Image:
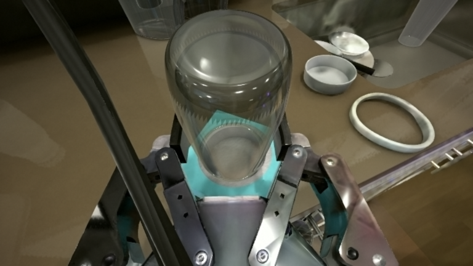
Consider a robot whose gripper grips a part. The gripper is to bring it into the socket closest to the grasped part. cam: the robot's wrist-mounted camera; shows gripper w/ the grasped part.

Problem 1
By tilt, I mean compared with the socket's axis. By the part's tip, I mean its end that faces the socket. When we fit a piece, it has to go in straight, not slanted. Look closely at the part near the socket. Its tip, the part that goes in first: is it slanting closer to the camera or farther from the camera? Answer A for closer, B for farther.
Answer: B

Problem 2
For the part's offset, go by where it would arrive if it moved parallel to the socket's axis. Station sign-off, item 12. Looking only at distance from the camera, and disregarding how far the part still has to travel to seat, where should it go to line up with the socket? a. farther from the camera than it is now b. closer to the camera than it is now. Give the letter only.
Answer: a

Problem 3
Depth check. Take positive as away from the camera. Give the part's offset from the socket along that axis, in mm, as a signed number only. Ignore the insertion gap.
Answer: -10.7

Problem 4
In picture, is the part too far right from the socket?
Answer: No

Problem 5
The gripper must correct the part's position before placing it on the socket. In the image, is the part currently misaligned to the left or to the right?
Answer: To the left

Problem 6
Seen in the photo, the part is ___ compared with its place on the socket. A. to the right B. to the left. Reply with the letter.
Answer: B

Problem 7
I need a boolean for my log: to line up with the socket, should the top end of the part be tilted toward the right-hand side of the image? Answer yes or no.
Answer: no

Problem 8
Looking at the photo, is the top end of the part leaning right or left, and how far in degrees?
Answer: Right, 3°

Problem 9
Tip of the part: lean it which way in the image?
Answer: Right
